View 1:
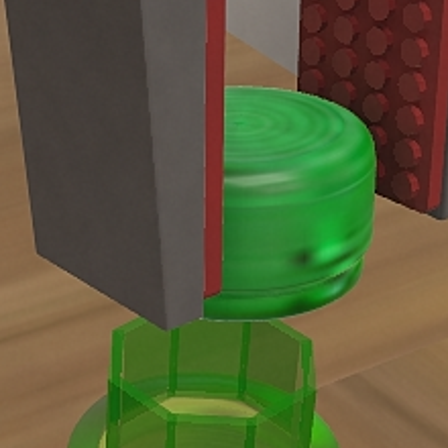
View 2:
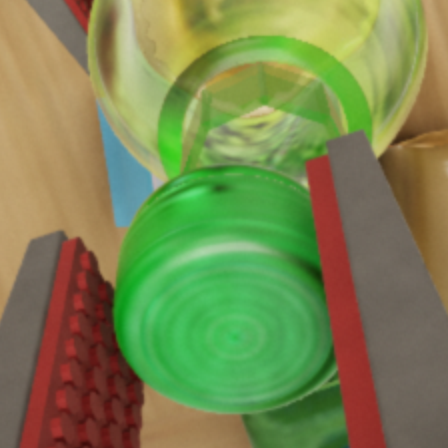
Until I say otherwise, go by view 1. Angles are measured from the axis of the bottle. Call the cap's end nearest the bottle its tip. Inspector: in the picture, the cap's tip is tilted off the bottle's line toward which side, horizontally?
Right
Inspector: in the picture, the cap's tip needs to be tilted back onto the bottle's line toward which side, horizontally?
Left
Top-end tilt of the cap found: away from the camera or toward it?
The top end is tilted 6.6° away from the camera.
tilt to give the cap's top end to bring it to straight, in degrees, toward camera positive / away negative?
+6.6°
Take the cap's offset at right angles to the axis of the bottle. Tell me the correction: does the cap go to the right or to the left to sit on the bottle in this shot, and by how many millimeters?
To the left, 2 millimeters
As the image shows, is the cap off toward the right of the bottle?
Yes
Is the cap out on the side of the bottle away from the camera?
Yes
